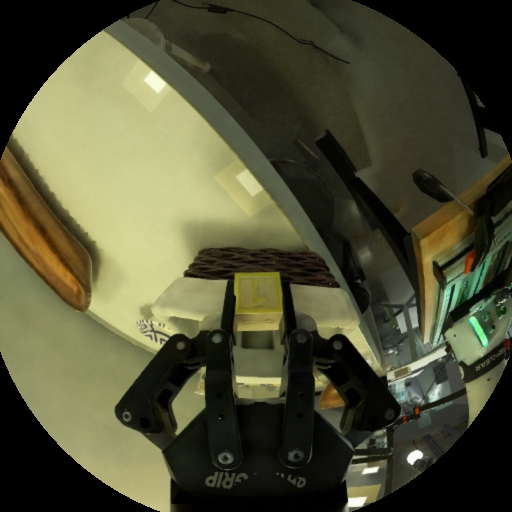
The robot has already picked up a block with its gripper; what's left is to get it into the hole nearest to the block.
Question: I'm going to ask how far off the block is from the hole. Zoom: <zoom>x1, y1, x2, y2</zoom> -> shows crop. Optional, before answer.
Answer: <zoom>210, 280, 320, 390</zoom>
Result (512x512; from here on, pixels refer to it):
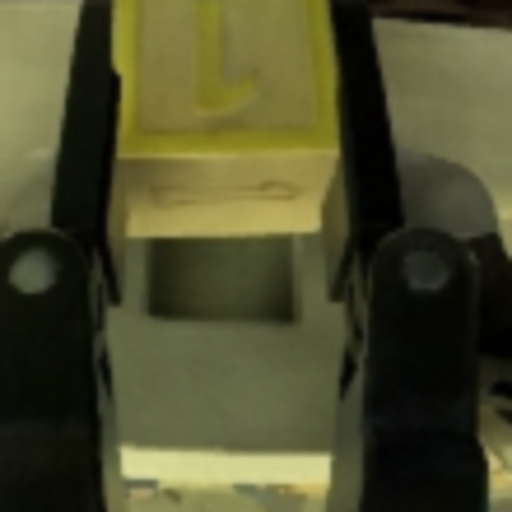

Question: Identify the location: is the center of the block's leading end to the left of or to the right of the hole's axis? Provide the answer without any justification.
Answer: Left

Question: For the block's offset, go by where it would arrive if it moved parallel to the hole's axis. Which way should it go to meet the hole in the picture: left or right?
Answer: Right

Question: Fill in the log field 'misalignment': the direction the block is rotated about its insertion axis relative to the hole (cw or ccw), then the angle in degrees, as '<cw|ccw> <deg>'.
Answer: ccw 4

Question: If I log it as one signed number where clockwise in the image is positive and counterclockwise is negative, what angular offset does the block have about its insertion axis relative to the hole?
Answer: -4°

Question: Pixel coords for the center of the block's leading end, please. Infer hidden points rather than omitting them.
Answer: [220, 150]

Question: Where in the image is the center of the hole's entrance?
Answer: [223, 249]

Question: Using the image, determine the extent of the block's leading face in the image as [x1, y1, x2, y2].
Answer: [126, 68, 320, 239]

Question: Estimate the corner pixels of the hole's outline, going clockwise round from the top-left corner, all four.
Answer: [151, 178], [300, 184], [302, 323], [139, 317]

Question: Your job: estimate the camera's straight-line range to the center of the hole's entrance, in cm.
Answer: 18.1 cm

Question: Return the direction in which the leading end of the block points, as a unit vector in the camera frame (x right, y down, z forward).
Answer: [-0.01, 0.67, 0.74]

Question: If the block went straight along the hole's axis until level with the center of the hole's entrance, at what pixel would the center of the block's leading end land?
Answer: [213, 257]

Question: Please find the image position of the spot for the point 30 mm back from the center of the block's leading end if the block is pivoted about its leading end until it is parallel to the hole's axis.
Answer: [226, 36]

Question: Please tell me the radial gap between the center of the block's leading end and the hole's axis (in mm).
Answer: 2.7 mm
